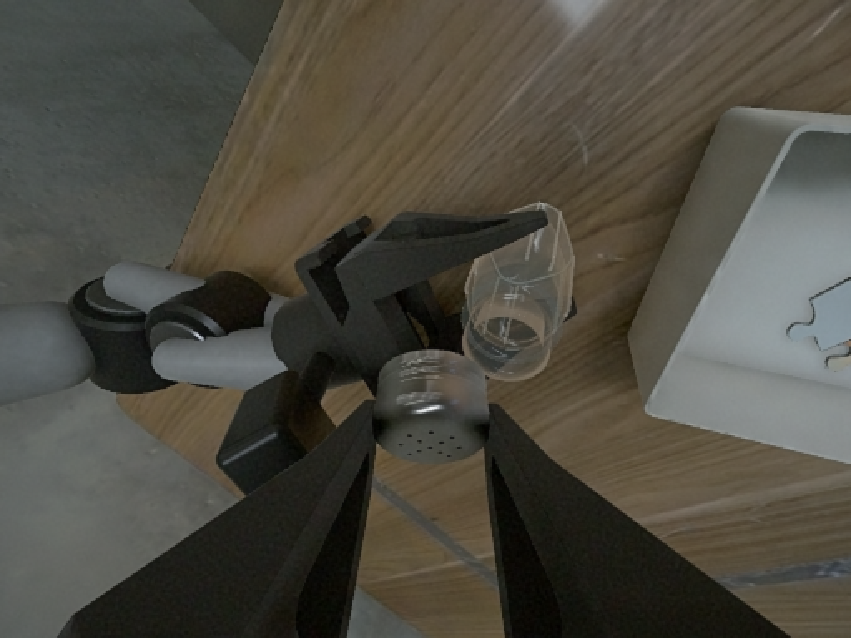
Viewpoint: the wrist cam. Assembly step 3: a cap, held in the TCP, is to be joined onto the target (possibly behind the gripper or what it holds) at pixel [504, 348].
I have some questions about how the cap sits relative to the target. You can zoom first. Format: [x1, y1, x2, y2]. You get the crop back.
[290, 220, 640, 570]
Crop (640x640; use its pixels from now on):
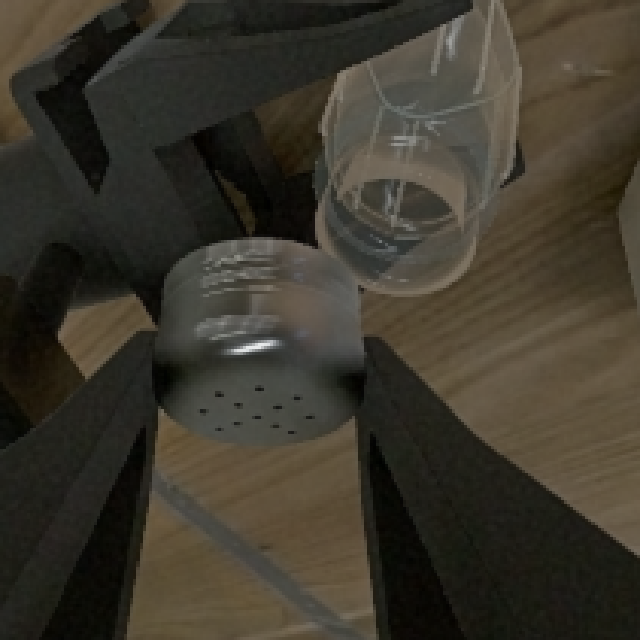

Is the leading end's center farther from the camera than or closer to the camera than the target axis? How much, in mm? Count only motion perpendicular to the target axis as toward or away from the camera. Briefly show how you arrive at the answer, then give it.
Leading end at [260, 298], target at [393, 235]
Gap along the axis ≈ 22.2 mm
Pushed straight on, it lands at [293, 224]
Its miss has a component of 21.8 px farther from the camera
Scale that way ≈ 4.13 px/mm
Offset = 21.8 / 4.13 = 5.3 mm
Answer: 5.3 mm farther

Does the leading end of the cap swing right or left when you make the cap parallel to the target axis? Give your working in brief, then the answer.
Leading end at [260, 298]
20 mm back along its center line: [257, 408]
If it were straight, that would be at [222, 386]
The difference has a component of 39.4 px right
At about 6.68 px/mm, that's 39.4 / 6.68 = 5.9 mm
Its back end leans asin(5.9 / 20) = 17° that way, so its leading end points left
Answer: Right

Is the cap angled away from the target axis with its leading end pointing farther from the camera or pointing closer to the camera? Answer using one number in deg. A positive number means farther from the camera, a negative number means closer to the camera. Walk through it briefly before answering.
If it were straight, the cap would be seen about 45° from end-on
It's seen about 56° from end-on
Its back end leans 56 - 45 = 11° farther from the camera, so its leading end points closer to the camera
Answer: -11
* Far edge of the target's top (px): [371, 291]
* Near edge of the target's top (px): [418, 170]
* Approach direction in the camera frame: [0.30, -0.52, 0.80]
